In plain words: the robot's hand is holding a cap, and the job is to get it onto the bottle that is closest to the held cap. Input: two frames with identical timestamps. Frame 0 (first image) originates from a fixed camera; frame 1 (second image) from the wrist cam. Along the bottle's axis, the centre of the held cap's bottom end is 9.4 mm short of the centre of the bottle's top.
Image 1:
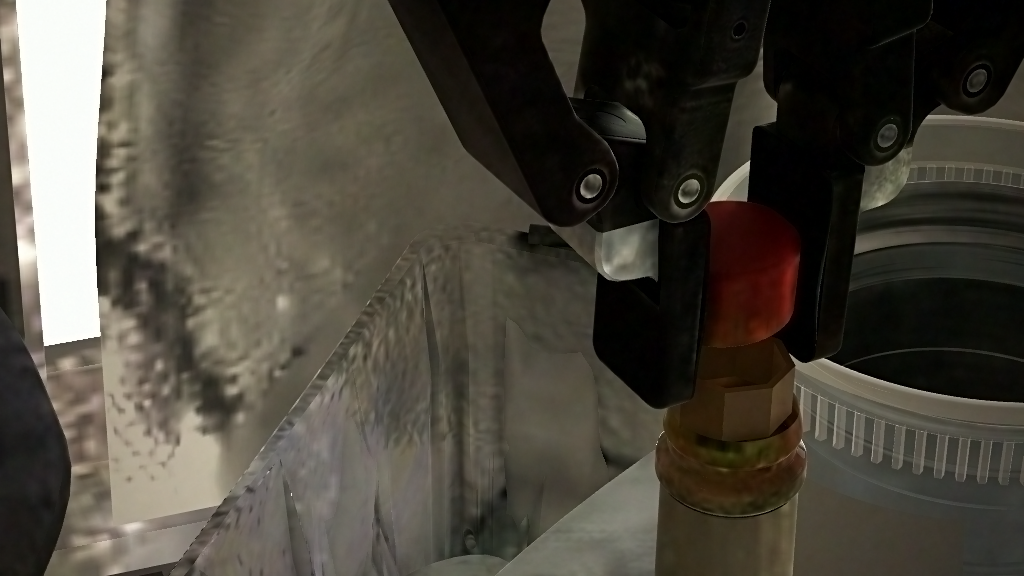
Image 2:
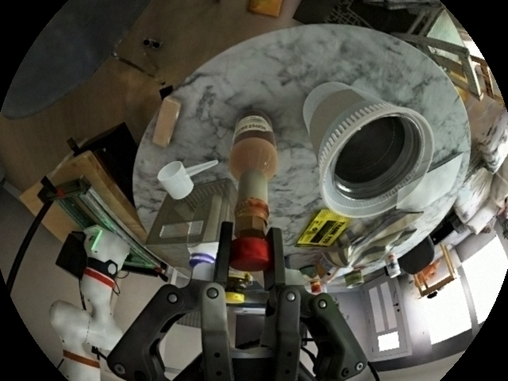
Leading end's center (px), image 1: [722, 305]
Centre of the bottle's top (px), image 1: [732, 358]
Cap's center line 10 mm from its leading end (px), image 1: [724, 254]
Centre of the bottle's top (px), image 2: [249, 235]
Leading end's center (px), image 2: [248, 246]
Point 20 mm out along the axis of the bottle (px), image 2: [249, 263]
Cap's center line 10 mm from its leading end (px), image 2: [248, 261]
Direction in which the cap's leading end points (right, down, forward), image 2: [0.03, -0.70, 0.71]
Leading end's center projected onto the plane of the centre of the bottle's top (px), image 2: [249, 233]
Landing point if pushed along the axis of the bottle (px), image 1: [718, 353]
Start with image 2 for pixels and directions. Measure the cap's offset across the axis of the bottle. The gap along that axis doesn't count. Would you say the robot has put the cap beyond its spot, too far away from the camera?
No
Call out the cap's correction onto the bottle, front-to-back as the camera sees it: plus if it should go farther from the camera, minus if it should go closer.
+2.7 mm
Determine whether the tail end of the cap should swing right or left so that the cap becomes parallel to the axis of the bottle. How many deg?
Right, 1°
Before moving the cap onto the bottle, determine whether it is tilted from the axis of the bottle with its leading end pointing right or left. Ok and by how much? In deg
Right, 1°
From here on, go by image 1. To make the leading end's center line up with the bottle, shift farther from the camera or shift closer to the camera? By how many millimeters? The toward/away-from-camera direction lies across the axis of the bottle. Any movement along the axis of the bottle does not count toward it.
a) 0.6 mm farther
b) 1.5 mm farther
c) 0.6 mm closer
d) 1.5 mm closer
d
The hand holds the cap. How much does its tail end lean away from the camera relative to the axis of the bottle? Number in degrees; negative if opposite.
0
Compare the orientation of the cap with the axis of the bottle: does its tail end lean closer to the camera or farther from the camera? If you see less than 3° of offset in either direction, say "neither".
neither
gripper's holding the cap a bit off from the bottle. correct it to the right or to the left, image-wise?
to the right
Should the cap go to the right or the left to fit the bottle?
It should go to the right.
